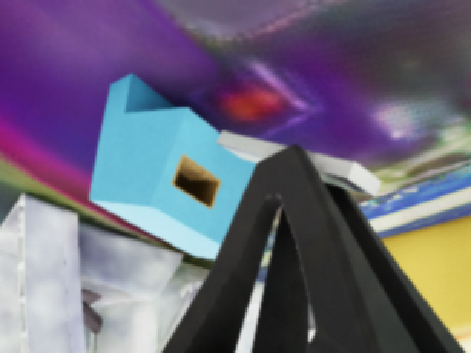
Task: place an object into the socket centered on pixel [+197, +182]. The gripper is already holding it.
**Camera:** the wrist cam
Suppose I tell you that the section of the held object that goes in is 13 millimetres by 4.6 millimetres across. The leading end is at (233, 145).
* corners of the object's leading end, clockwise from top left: (222, 129), (250, 147), (244, 160), (216, 143)
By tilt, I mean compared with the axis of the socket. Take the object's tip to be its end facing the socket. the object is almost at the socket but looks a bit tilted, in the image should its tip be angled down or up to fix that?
its tip should be angled down.
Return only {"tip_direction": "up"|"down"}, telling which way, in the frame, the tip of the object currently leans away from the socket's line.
{"tip_direction": "up"}
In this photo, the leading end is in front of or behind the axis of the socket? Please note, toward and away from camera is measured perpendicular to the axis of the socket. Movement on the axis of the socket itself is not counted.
behind
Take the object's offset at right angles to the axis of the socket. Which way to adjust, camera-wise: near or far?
Near.
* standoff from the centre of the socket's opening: 13 mm
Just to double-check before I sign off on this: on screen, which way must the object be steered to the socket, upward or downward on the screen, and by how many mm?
Downward, 12 mm
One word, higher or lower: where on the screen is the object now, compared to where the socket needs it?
higher
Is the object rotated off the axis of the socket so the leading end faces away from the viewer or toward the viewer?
away
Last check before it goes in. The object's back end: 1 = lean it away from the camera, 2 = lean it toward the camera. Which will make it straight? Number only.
1
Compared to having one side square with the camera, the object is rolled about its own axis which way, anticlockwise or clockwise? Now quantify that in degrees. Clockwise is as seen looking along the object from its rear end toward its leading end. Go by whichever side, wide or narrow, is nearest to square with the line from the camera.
clockwise, 13 degrees
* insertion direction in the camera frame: [-0.87, 0.03, 0.50]
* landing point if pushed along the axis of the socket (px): (204, 145)
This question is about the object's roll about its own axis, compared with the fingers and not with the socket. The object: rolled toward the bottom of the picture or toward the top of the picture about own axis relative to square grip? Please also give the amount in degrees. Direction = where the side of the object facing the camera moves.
down, 2 degrees
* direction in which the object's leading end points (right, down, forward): [-0.75, -0.14, 0.65]
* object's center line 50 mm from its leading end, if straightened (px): (372, 142)
